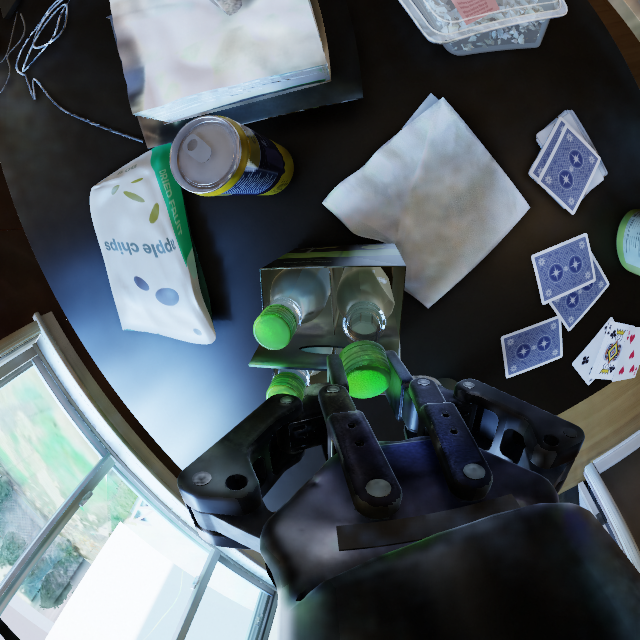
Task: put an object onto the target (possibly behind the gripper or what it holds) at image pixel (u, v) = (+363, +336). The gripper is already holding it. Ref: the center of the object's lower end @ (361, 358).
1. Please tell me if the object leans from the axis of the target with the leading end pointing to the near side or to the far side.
Near side

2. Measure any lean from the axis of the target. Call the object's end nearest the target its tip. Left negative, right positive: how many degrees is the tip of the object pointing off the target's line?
-12°
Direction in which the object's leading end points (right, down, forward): [-0.06, -0.60, 0.80]
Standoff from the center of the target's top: 26.9 mm
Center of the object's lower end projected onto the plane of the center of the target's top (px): (363, 337)
